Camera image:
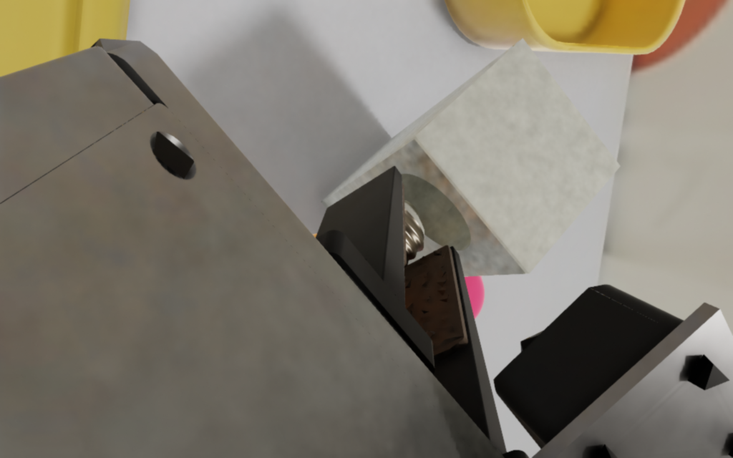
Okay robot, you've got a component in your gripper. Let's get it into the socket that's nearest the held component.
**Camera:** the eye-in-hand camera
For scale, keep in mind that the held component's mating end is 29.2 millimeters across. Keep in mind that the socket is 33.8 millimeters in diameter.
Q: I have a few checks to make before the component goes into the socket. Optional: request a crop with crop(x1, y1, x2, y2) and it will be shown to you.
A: crop(300, 100, 510, 310)
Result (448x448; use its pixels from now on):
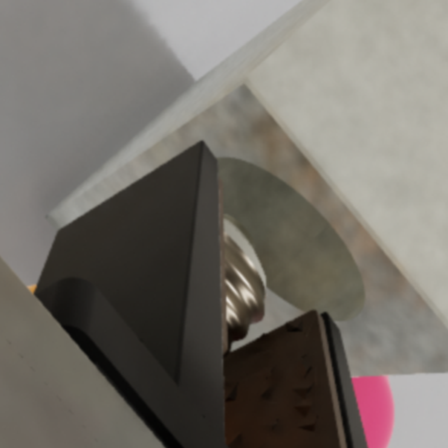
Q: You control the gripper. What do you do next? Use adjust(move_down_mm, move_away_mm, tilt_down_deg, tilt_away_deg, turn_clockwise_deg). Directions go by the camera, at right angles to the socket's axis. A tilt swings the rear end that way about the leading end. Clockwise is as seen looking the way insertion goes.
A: adjust(5.6, 0.3, 0, -5, 0)
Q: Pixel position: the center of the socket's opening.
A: (277, 241)
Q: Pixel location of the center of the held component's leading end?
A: (240, 228)
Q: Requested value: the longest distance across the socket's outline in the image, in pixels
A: 216 px
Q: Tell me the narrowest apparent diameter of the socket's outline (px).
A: 91 px
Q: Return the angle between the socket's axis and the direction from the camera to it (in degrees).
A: 65°
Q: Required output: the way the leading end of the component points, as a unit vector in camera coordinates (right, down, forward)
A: [0.70, -0.68, 0.23]
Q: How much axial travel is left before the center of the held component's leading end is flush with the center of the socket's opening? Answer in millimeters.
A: 3.1 mm
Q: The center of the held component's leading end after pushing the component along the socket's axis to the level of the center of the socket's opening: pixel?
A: (253, 216)
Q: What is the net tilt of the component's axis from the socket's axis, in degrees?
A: 5°
